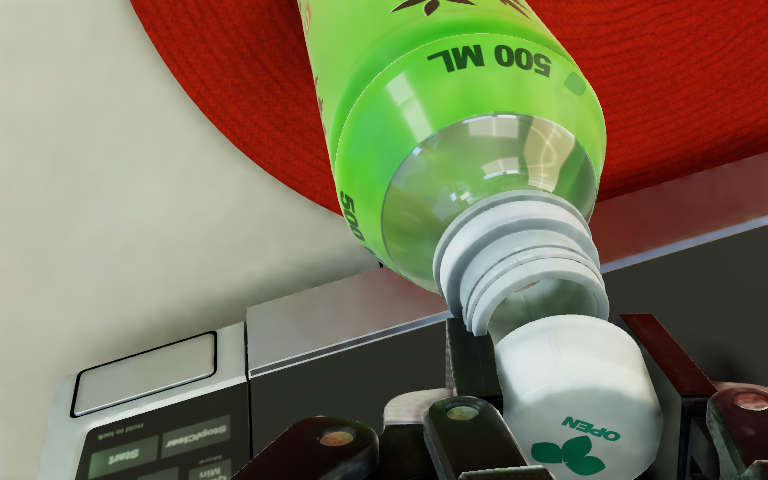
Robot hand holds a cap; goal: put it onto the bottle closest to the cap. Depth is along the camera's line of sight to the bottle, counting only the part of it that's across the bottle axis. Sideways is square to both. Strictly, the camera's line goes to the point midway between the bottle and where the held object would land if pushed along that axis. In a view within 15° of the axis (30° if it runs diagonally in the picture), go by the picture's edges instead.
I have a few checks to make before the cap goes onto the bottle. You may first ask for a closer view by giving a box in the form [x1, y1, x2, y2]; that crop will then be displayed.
[440, 190, 700, 450]
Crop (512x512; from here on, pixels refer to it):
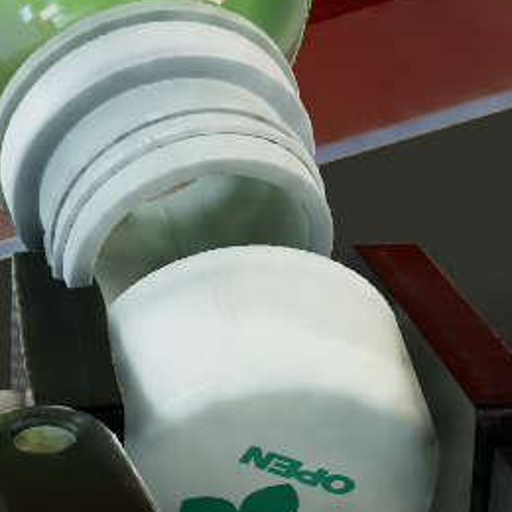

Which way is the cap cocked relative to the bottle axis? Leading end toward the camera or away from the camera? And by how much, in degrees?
away, 4 deg

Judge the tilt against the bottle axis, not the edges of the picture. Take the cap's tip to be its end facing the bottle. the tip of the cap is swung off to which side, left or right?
right

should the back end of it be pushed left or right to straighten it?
right

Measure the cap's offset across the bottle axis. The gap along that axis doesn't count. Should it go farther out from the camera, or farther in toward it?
Farther in toward the camera, 8.2 mm.

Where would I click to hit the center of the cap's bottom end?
(237, 361)

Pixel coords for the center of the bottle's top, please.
(202, 265)

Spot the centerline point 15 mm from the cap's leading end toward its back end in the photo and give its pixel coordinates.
(267, 483)

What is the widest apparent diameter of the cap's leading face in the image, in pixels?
324 px

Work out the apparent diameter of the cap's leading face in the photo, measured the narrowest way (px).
229 px

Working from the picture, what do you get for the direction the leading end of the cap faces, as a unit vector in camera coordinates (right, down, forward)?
[0.00, -0.58, 0.82]

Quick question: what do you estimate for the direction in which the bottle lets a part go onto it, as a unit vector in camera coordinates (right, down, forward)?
[-0.15, -0.58, 0.80]

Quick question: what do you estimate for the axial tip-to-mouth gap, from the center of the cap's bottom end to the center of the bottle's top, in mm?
5.1 mm

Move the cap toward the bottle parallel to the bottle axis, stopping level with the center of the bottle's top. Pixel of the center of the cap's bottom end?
(220, 324)

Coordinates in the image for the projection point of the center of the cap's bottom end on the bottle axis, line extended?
(219, 302)

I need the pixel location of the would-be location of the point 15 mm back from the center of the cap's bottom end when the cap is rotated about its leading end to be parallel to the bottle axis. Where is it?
(291, 484)
